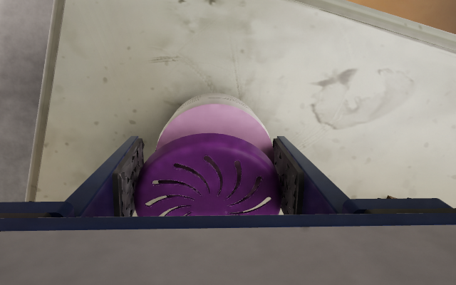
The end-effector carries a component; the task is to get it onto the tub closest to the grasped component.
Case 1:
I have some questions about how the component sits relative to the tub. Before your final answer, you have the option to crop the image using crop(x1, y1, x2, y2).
crop(80, 0, 360, 280)
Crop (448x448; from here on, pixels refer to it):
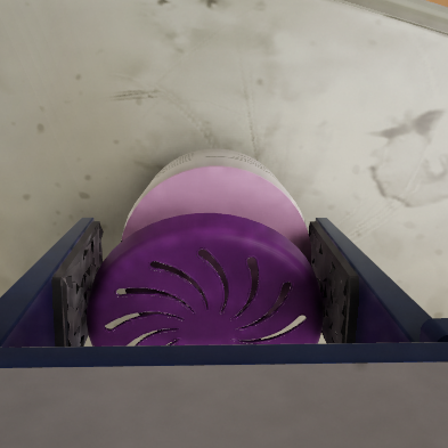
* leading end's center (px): (206, 310)
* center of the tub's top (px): (216, 262)
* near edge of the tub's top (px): (216, 166)
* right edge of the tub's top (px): (312, 262)
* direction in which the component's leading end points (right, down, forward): [-0.05, -0.54, 0.84]
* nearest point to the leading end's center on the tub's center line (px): (216, 280)
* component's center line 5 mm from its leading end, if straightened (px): (206, 318)
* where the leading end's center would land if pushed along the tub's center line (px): (206, 290)
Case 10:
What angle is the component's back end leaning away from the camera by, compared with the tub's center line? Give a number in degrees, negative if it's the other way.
17.5
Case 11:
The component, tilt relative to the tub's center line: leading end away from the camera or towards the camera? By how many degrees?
towards, 17.5°
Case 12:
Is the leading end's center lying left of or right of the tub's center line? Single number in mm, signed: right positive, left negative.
-3
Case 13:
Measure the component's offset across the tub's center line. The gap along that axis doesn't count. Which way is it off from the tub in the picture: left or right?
Left
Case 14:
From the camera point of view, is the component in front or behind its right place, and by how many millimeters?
Behind, 9 mm
